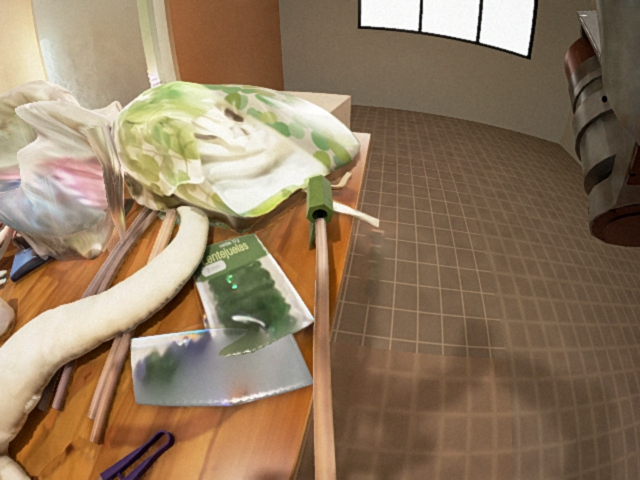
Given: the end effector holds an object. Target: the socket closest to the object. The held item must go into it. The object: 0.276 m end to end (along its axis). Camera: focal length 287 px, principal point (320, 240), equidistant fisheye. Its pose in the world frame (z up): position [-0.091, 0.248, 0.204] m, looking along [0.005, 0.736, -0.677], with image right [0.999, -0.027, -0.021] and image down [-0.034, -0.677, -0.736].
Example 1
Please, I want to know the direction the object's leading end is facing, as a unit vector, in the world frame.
[0.01, 0.99, -0.11]
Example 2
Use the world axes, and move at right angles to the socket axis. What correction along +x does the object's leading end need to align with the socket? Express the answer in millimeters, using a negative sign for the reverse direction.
0
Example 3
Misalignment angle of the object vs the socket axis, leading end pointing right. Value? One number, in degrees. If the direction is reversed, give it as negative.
0
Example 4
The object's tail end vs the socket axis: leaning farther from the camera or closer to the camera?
closer
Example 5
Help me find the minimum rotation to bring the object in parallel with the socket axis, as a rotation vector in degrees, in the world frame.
[6, 0, 1]
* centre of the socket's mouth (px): (319, 215)
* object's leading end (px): (320, 221)
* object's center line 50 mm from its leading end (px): (321, 257)
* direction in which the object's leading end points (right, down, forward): [-0.02, -0.59, 0.81]
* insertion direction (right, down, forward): [-0.03, -0.68, 0.74]
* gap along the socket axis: 6 mm
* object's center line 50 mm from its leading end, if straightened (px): (322, 262)
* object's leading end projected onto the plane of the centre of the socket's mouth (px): (320, 217)
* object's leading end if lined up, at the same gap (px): (320, 219)
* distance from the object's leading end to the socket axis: 3 mm
